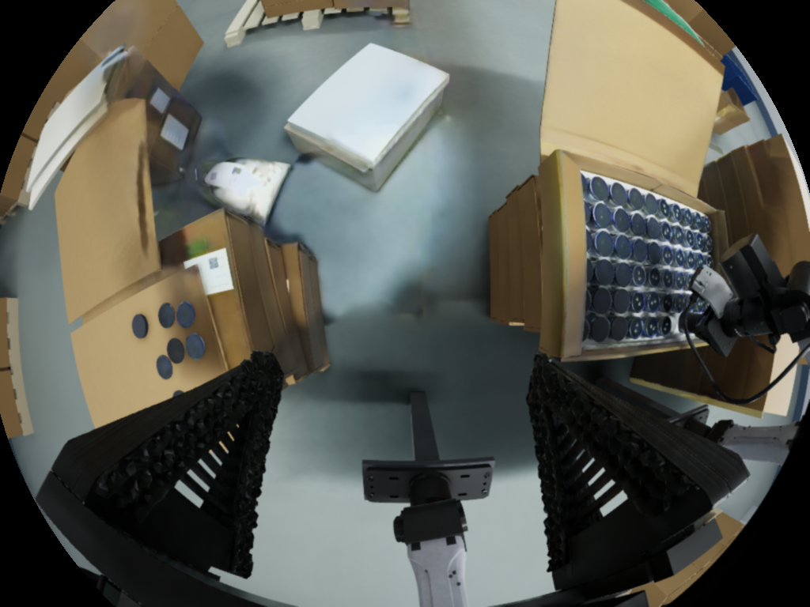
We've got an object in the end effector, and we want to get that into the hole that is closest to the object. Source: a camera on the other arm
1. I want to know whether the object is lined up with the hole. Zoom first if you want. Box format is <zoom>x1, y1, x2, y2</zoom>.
<zoom>620, 280, 720, 380</zoom>
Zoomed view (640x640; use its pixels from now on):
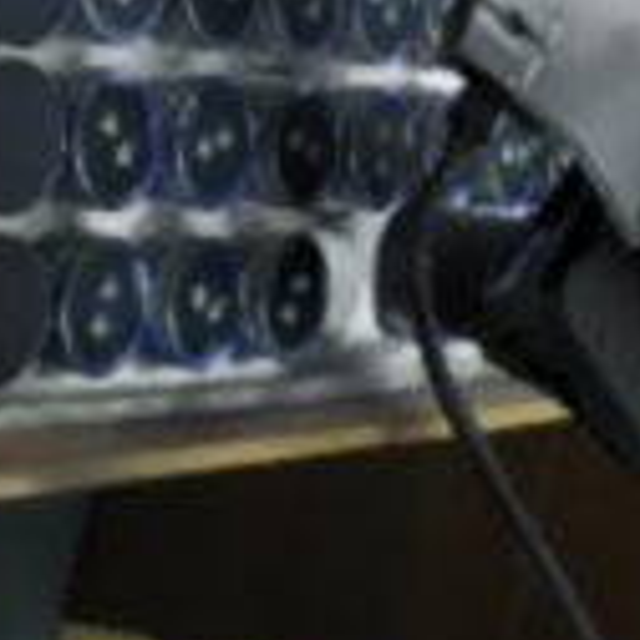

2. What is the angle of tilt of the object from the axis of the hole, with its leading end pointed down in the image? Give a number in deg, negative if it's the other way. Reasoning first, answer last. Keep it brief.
Leading end at (407, 261)
30 mm back along its center line: (473, 275)
If it were straight, that would be at (479, 272)
The difference has a component of 3.8 px down in the image
At about 3.46 px/mm, that's 3.8 / 3.46 = 1.1 mm
Its rear end leans asin(1.1 / 30) = 2° that way, so its leading end points up in the image
=> -2

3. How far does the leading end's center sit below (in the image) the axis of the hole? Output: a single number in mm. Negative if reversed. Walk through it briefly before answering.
Leading end at (407, 261), hole at (330, 286)
Gap along the axis ≈ 24.8 mm
Pushed straight in, it lands at (350, 252)
Its miss has a component of 37.0 px up in the image
Scale that way ≈ 3.23 px/mm
Offset = 37.0 / 3.23 = 11.5 mm
=> -11.5

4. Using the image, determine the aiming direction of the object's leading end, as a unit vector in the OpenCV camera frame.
[0.10, -0.09, 0.99]

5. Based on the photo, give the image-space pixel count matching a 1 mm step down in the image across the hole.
3.2
